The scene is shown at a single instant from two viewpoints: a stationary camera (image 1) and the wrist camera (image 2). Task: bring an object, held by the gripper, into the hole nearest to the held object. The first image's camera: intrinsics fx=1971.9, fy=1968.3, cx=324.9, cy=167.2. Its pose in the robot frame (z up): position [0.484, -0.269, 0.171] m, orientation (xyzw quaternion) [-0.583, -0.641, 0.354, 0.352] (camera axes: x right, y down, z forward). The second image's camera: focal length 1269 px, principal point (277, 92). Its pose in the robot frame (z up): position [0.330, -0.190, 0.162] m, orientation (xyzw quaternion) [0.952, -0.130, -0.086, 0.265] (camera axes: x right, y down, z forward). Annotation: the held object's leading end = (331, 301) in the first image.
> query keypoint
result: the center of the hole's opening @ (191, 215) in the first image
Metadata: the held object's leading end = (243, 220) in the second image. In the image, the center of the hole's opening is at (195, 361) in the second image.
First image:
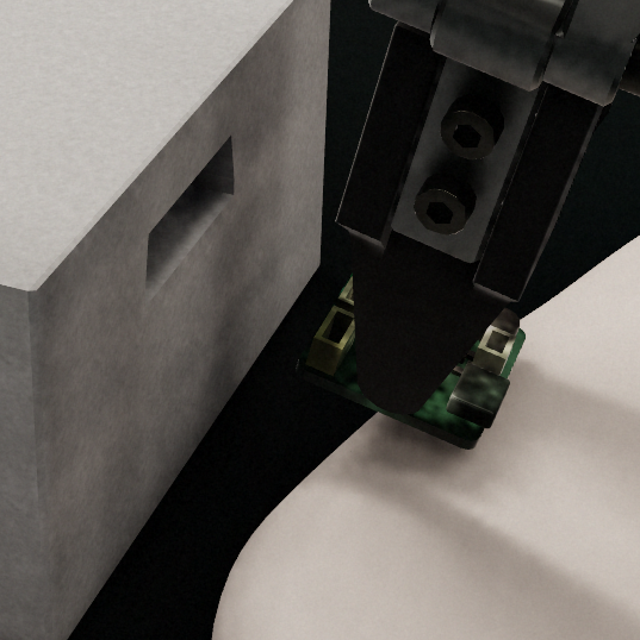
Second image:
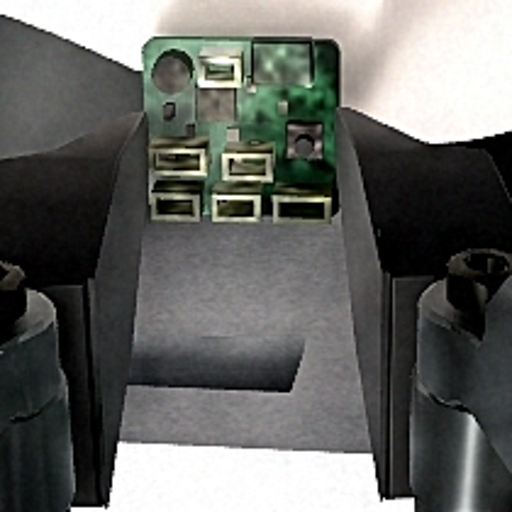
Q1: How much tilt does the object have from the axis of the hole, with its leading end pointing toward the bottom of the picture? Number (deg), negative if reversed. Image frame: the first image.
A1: -10.0
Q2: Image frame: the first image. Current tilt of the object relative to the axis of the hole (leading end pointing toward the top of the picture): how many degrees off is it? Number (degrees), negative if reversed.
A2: 10.0
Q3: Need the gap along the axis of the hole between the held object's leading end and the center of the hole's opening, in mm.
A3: 21.4
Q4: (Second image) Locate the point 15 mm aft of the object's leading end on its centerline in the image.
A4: (240, 107)
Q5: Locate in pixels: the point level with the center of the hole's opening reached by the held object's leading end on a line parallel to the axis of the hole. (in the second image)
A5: (249, 347)
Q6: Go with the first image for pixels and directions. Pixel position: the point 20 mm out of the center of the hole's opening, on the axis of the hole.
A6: (340, 249)
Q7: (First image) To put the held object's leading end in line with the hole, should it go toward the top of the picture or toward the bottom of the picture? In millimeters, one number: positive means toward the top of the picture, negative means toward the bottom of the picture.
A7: 6.5
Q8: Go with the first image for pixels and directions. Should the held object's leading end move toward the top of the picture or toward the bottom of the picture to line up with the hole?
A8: Up
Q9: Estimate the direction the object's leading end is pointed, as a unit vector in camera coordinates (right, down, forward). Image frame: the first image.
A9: [-0.91, -0.38, 0.15]
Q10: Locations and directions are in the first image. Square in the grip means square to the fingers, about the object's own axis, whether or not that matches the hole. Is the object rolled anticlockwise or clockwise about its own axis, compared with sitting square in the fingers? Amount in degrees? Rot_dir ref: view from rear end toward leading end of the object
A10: 6.7° clockwise
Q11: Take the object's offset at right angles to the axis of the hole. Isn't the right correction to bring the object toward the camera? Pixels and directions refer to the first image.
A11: No
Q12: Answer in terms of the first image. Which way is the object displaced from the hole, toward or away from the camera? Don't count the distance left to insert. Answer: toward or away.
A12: toward
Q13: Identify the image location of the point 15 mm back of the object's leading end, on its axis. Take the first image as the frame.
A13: (445, 350)
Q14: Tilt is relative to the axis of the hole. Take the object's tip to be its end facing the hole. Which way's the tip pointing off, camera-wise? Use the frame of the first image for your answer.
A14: Toward the camera.
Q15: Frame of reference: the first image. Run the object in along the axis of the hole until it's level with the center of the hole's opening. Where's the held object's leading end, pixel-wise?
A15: (169, 263)
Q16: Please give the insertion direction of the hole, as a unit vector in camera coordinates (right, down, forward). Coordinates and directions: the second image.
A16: [0.02, 0.85, 0.53]
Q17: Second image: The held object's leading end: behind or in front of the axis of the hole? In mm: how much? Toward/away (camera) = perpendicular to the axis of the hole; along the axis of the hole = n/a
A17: 1.9 mm behind
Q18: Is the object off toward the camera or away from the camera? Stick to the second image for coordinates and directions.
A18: away from the camera
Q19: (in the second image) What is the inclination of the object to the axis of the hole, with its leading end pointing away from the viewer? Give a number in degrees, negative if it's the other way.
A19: -12.6
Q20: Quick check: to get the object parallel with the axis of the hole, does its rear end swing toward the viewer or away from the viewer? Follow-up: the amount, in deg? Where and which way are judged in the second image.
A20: 12.6° toward
